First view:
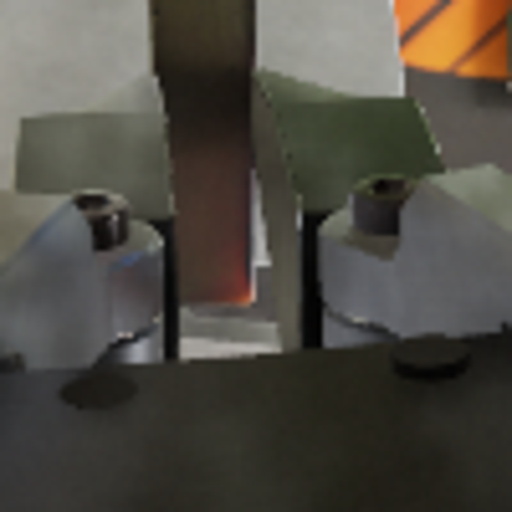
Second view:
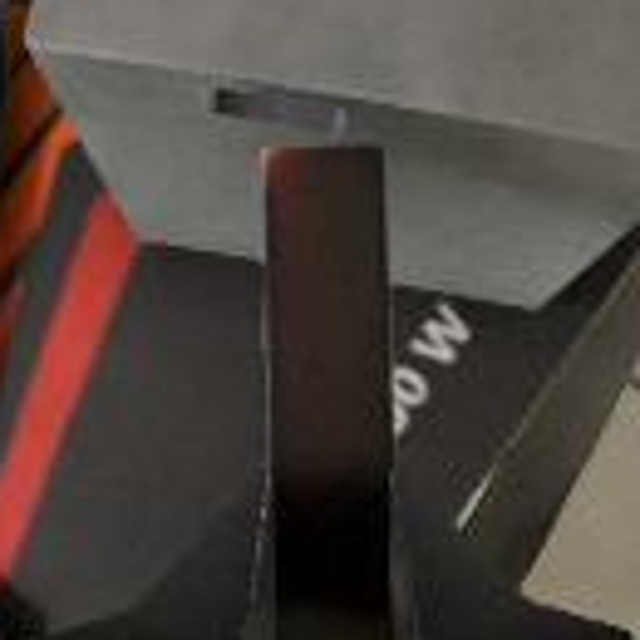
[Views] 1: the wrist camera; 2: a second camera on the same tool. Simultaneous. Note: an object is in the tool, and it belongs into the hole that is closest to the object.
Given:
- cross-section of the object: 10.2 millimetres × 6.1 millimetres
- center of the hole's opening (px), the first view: (242,291)
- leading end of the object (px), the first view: (205,286)
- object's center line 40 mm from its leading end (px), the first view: (202,23)
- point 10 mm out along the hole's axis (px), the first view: (261,234)
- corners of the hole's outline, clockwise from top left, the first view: (188,259), (293,268), (297,324), (189,315)
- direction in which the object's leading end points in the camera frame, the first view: [0.05, 0.77, 0.64]
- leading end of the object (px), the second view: (323,152)
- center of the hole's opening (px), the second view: (274,111)
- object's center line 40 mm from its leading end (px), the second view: (333,635)
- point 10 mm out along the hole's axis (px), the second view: (253,220)
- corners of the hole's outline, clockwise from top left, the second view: (204,85), (343,108), (340,135), (210,113)
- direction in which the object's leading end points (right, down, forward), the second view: [-0.01, -0.99, 0.13]
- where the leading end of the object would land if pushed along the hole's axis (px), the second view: (331,110)
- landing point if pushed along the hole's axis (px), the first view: (198,307)
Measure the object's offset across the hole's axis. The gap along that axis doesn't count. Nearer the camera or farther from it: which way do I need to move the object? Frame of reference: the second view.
Farther from it.
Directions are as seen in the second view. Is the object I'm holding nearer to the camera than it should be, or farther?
It's nearer than it should be.
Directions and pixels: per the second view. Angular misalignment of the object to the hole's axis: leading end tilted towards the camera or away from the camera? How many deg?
0°
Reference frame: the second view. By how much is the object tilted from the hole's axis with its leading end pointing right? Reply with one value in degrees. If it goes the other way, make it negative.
-11
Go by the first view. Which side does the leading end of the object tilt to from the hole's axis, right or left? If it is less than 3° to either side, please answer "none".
right
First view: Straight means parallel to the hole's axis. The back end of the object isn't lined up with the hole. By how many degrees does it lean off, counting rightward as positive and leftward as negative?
-11°
